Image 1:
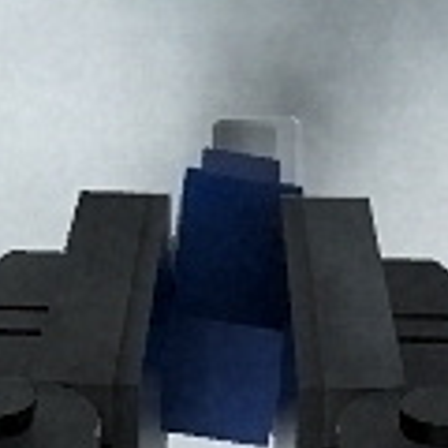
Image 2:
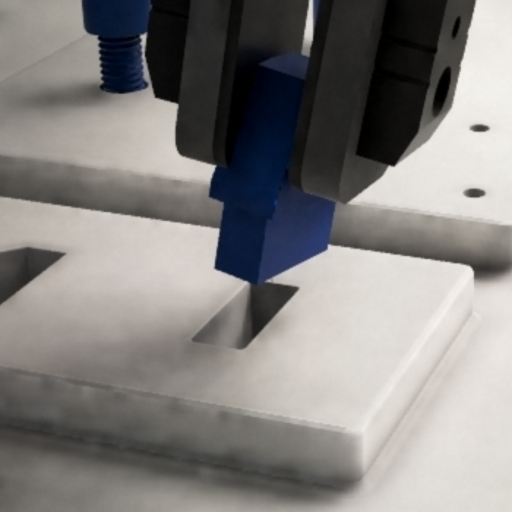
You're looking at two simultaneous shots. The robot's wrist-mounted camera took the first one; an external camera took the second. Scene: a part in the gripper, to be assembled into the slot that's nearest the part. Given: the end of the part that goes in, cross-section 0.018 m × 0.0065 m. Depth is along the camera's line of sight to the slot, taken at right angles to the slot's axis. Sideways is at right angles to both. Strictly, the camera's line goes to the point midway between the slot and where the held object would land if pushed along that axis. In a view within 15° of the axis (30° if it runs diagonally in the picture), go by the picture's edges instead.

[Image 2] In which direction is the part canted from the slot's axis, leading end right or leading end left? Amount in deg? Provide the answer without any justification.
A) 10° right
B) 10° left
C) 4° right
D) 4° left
B

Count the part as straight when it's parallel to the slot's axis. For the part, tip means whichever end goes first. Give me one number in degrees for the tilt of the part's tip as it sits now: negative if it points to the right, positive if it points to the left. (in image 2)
+10°

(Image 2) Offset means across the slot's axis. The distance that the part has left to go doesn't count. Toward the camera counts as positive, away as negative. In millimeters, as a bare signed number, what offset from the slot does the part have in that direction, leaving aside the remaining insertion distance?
1.8

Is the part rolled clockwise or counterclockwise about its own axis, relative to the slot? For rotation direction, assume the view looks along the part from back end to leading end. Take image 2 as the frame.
clockwise

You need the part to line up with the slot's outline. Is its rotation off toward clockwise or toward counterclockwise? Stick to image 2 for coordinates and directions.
It's off toward clockwise.

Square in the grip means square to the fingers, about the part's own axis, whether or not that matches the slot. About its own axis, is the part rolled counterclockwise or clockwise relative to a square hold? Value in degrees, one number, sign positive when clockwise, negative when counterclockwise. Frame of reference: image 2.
9
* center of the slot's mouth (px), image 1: (255, 227)
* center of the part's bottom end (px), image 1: (223, 252)
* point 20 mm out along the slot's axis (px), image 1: (294, 291)
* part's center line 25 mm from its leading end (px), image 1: (220, 375)
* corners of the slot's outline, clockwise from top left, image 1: (213, 120), (298, 118), (295, 329), (212, 332)
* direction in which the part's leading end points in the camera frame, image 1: [-0.04, -0.39, 0.92]
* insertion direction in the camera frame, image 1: [-0.20, -0.29, 0.94]
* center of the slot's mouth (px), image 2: (246, 312)
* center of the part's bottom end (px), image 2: (272, 258)
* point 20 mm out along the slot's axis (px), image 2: (240, 173)
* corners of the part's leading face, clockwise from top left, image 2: (213, 268), (287, 234), (327, 249), (256, 285)
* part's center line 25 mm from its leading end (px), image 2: (302, 75)
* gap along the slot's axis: 8.6 mm
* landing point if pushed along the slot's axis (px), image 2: (274, 317)
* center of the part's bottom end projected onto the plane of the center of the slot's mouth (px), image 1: (209, 226)
